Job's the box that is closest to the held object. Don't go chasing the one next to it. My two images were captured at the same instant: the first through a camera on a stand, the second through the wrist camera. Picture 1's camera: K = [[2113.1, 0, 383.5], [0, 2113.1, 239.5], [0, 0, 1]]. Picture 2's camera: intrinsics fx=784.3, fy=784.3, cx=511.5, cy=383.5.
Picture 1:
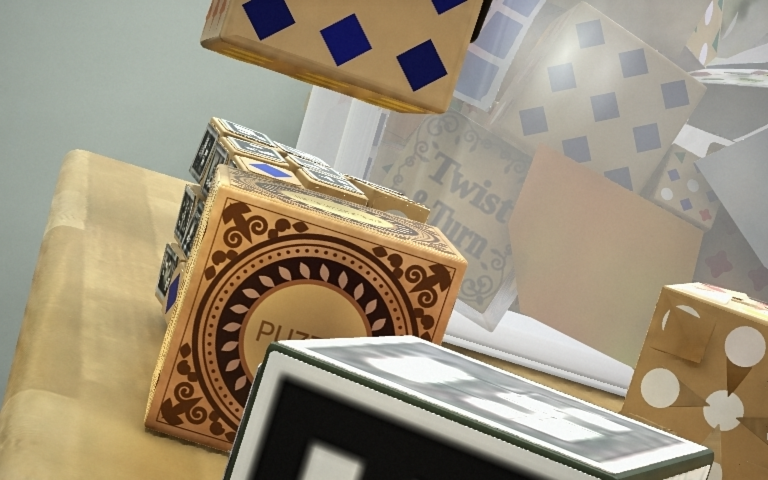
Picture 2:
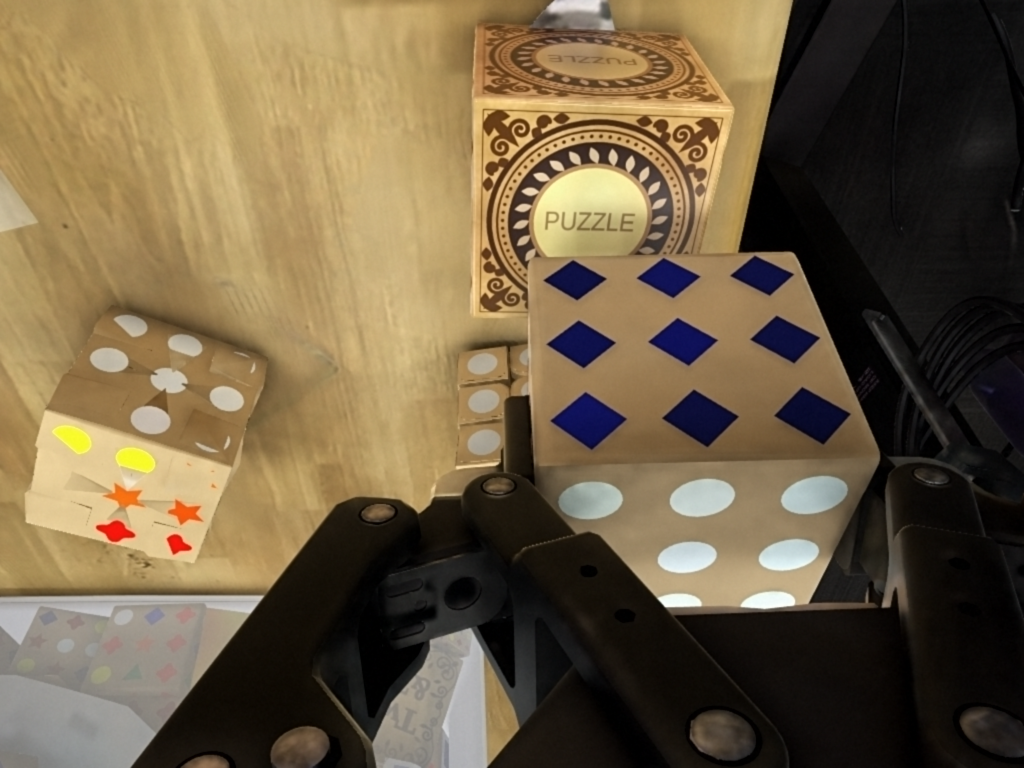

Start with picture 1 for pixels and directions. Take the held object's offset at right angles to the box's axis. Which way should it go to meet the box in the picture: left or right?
Right
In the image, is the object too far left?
Yes
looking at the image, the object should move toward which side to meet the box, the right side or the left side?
the right side
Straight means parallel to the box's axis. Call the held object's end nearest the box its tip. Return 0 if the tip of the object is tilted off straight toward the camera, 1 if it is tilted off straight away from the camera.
0
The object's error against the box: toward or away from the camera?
Away
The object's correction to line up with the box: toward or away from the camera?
Toward
